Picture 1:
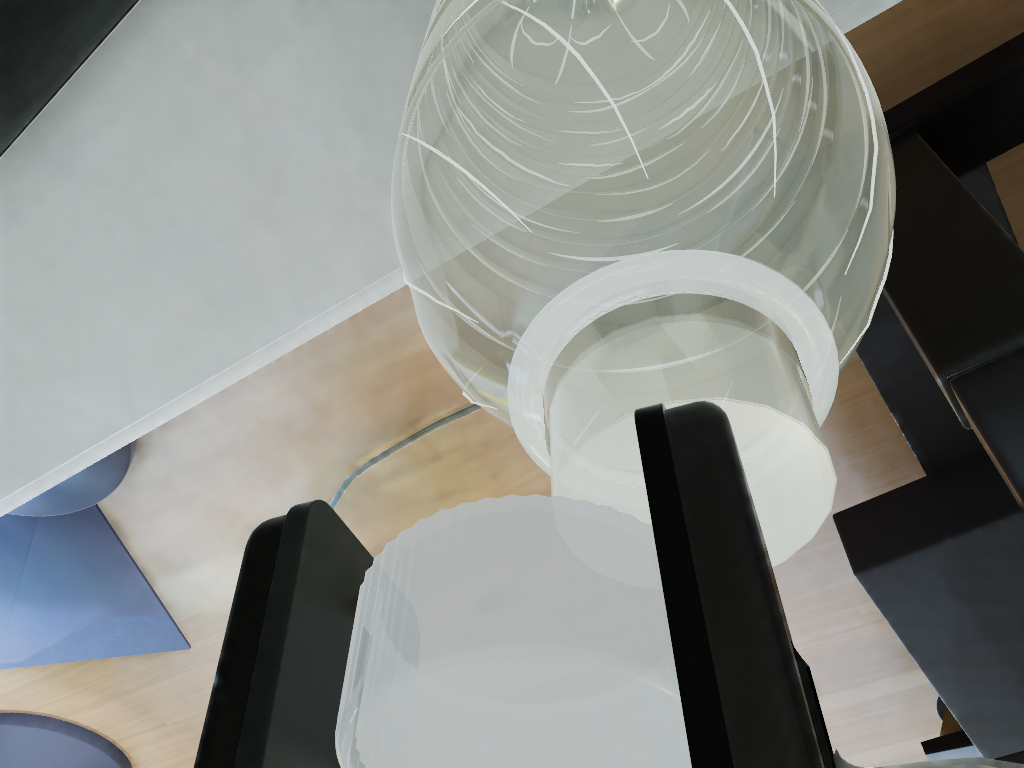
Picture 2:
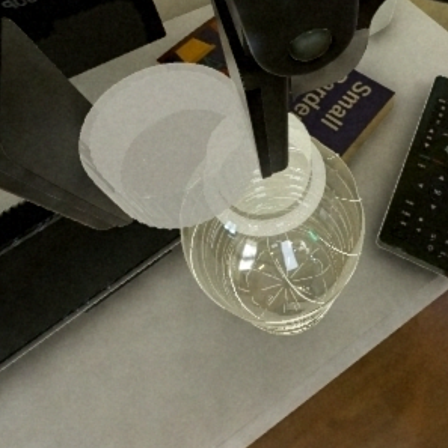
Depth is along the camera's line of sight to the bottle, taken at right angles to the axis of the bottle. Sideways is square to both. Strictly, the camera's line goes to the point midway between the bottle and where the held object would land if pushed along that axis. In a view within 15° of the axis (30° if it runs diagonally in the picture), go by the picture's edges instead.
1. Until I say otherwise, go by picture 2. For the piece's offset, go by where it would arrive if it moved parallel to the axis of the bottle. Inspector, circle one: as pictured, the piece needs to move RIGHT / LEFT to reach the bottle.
Right
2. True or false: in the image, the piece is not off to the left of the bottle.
False
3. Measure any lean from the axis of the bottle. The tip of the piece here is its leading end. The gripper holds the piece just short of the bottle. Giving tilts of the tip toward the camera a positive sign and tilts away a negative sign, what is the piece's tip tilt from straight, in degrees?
+2.3°
